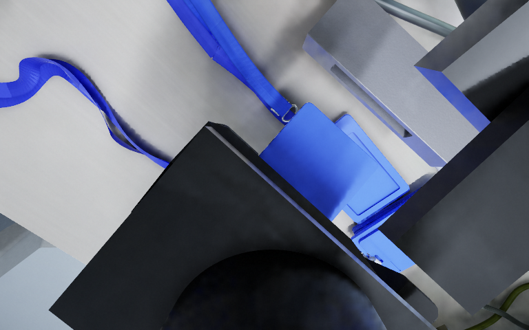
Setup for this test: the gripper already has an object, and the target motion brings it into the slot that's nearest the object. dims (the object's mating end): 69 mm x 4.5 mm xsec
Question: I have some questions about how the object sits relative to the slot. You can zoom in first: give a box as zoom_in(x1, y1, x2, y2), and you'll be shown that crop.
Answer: zoom_in(250, 30, 470, 250)
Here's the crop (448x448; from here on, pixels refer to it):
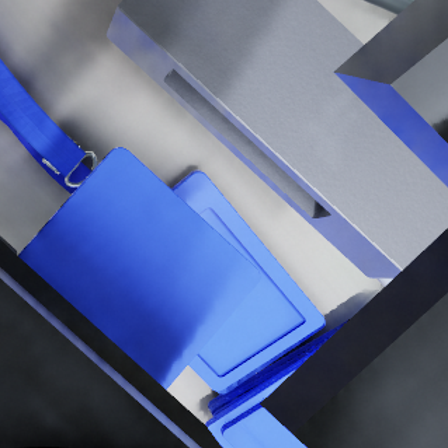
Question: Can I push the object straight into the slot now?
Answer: Yes. It's lined up and straight, so slide it straight in.
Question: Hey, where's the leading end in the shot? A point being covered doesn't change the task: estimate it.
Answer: [191, 209]
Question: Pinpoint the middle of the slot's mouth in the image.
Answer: [245, 146]
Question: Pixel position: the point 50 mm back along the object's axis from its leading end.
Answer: [96, 318]
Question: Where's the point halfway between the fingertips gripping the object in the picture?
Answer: [46, 372]
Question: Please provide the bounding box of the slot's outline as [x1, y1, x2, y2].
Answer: [162, 67, 332, 219]
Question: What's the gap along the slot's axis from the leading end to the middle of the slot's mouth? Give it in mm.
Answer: 30.2 mm
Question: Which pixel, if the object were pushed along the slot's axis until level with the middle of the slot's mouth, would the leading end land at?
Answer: [248, 145]
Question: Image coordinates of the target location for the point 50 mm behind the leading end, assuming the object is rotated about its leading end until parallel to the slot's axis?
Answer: [95, 317]
